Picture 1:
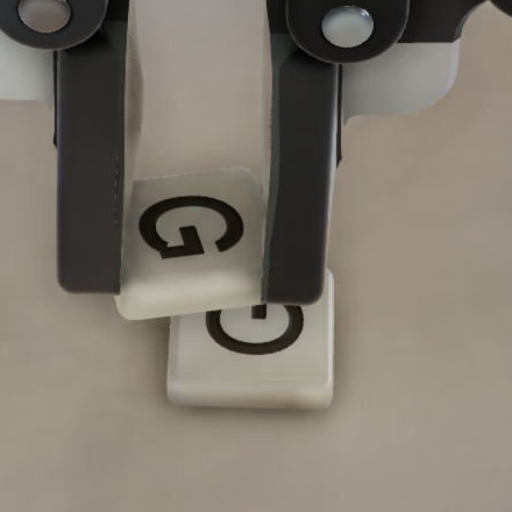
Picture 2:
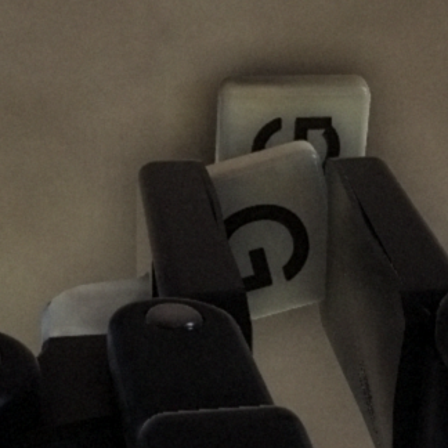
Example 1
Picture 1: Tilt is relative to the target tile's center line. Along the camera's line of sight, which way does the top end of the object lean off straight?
Away from the camera

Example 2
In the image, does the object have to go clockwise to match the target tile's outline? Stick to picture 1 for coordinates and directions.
Yes.

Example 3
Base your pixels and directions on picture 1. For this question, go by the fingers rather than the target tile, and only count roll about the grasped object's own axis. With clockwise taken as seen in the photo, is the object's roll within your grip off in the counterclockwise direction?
Yes

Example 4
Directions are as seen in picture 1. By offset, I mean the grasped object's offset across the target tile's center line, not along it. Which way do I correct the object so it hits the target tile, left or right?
right

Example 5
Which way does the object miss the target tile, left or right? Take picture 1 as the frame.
left

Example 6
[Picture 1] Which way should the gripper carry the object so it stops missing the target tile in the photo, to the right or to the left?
It should carry it to the right.

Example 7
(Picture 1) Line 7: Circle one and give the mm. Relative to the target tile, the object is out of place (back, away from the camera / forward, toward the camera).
Forward, toward the camera, 2.5 mm
